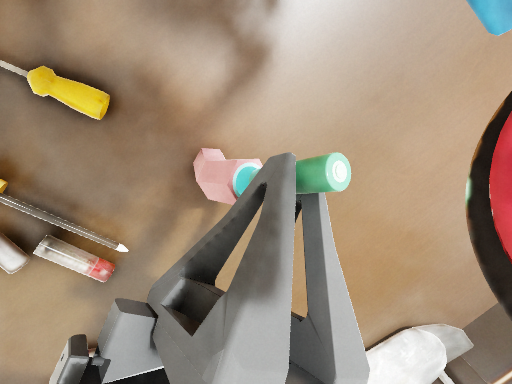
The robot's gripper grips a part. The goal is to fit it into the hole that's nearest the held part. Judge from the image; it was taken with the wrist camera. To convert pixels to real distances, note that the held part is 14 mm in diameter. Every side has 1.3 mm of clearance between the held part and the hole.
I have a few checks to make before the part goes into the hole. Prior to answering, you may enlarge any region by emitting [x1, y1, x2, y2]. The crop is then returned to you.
[200, 110, 340, 250]
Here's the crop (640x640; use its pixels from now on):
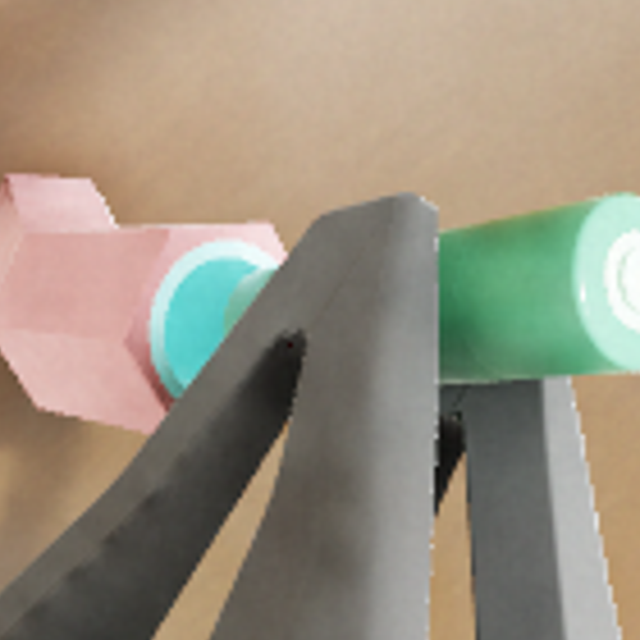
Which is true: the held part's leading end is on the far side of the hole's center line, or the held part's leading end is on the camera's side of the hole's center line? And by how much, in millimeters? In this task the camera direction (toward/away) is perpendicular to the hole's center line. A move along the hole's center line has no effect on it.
2.6 mm to the far side
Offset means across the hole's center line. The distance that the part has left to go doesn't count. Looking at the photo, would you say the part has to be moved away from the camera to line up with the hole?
No
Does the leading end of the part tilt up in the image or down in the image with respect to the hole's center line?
Down
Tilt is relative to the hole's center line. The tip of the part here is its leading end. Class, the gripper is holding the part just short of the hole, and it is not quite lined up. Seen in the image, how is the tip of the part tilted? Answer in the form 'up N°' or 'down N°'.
down 8°
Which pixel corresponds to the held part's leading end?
(272, 332)
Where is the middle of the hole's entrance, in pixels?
(227, 330)
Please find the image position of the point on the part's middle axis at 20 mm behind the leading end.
(391, 315)
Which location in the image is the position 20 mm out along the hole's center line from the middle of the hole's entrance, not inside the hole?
(338, 340)
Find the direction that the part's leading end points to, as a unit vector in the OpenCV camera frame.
[-0.57, 0.05, 0.82]
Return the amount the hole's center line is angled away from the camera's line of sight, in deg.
34
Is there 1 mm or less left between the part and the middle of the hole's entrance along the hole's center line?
No
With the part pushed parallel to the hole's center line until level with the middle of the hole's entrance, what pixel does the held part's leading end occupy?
(246, 329)
